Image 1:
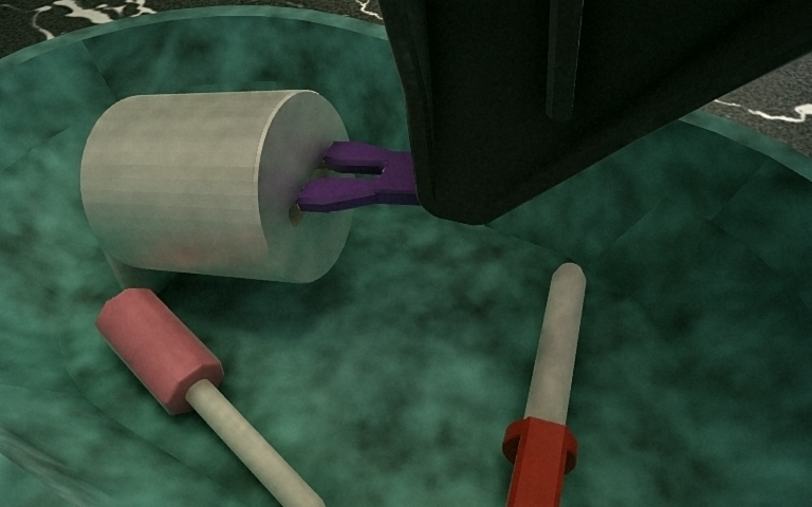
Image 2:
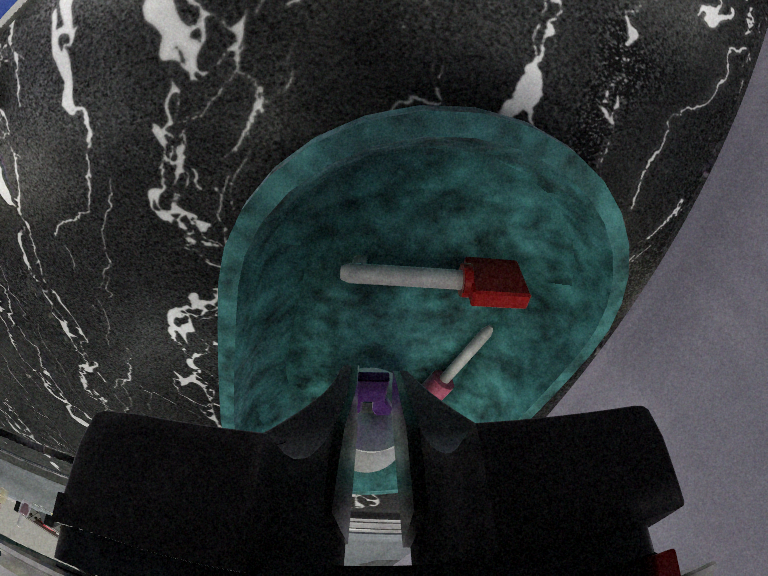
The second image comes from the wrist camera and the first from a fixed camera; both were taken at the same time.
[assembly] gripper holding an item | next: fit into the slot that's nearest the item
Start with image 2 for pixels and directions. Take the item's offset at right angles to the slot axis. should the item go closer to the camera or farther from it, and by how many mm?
farther from the camera, 2 mm

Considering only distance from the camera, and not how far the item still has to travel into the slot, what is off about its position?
It is too close to the camera

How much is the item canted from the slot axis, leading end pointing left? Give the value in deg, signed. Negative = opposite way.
-1

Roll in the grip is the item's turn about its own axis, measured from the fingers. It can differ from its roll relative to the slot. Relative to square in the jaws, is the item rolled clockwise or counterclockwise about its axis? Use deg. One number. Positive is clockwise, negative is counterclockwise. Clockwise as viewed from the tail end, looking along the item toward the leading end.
-1

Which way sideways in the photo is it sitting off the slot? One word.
left

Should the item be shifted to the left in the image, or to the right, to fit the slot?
It should be shifted to the right.

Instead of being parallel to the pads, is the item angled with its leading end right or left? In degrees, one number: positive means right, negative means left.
-4
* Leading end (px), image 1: (315, 175)
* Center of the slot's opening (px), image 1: (312, 188)
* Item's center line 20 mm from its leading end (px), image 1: (399, 177)
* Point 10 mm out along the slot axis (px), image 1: (353, 189)
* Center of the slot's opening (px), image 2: (370, 407)
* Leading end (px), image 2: (366, 411)
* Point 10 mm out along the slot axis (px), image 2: (372, 399)
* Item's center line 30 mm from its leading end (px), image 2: (369, 384)
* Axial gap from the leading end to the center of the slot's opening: 1 mm
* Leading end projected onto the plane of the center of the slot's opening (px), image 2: (366, 412)
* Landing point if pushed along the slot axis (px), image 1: (313, 175)

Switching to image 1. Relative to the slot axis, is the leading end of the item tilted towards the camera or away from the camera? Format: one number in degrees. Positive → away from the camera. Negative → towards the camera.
-1

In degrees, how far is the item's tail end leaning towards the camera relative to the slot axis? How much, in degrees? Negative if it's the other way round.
-1

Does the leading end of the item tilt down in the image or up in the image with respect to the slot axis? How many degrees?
0 degrees
